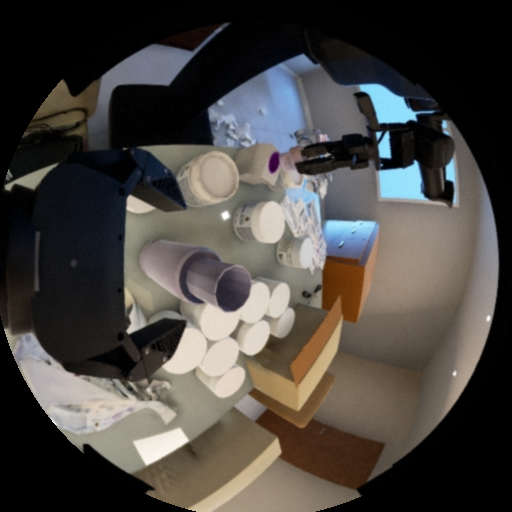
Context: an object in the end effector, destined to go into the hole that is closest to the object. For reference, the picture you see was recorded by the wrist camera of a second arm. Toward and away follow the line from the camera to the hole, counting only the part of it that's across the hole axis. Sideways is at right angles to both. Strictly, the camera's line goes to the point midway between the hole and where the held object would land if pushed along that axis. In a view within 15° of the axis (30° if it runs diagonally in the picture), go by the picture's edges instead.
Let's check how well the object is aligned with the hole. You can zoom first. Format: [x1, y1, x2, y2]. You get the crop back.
[240, 120, 340, 220]
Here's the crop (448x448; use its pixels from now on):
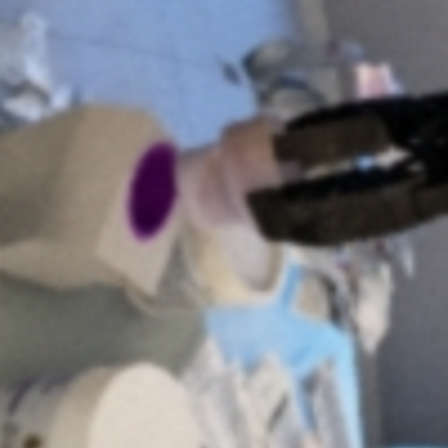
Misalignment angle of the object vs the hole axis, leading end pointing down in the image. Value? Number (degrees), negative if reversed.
28
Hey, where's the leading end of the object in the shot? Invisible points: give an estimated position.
[190, 192]
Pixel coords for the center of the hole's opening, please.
[154, 191]
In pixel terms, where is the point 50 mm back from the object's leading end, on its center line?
[278, 171]
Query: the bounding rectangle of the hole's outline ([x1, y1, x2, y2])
[132, 150, 175, 232]
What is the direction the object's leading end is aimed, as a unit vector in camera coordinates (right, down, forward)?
[-0.85, 0.04, 0.52]
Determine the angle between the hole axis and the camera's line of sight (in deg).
63 degrees
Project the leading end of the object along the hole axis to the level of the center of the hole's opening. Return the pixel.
[159, 185]
